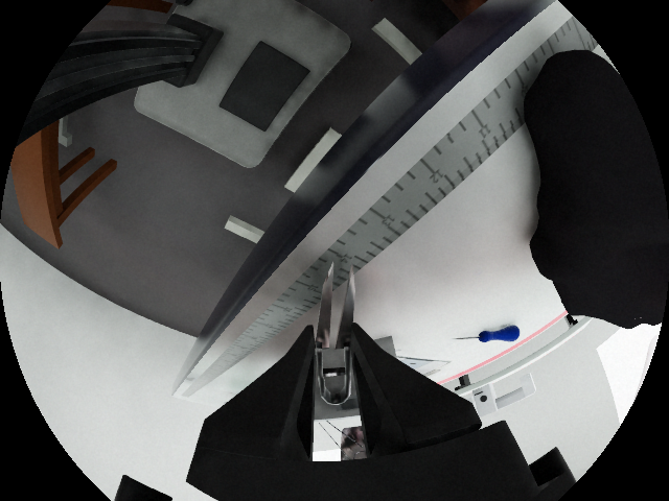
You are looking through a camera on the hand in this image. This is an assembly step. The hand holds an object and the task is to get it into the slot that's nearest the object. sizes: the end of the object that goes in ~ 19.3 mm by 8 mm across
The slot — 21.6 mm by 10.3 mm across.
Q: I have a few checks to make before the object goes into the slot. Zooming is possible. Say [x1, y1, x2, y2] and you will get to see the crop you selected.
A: [270, 340, 390, 460]
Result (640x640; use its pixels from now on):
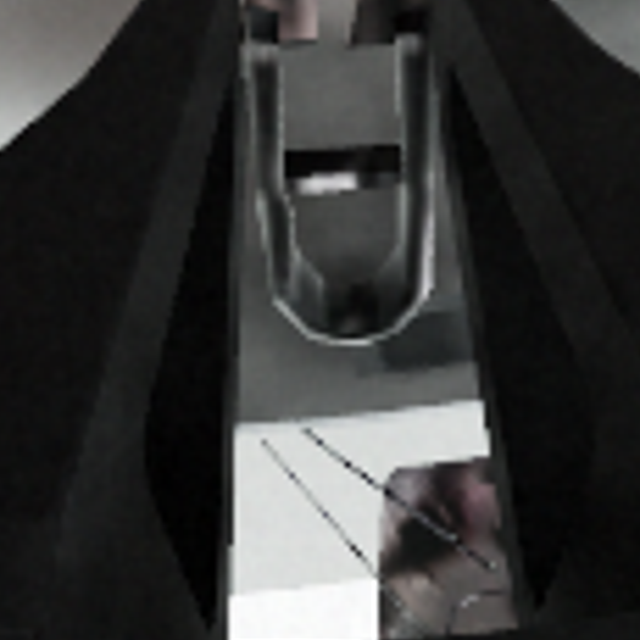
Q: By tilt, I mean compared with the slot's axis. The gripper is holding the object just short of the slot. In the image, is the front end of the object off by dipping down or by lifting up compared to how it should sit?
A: down
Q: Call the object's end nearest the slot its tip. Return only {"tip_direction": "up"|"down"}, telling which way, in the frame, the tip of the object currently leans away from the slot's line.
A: {"tip_direction": "down"}
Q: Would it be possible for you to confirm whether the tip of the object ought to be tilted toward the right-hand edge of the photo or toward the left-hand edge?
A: It ought to be tilted toward the right-hand edge.
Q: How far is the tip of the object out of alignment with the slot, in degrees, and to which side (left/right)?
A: 14 degrees, left
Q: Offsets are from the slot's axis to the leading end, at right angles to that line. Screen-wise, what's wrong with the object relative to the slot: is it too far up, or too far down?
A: It's too far up on the screen.
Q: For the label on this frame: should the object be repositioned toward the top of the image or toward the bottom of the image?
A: Bottom
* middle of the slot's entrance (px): [429, 332]
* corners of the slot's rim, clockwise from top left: [348, 308], [502, 285], [512, 356], [355, 377]
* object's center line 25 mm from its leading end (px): [350, 228]
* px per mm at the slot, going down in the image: 6.9
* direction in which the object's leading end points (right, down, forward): [0.00, 0.90, 0.43]
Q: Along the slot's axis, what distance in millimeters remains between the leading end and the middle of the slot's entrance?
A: Hard to tell from nearly end-on: roughly 0 to 13 mm. A side view would help.
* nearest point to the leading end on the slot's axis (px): [421, 330]
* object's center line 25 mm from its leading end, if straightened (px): [294, 298]
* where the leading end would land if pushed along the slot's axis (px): [358, 323]
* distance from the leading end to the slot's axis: 10 mm
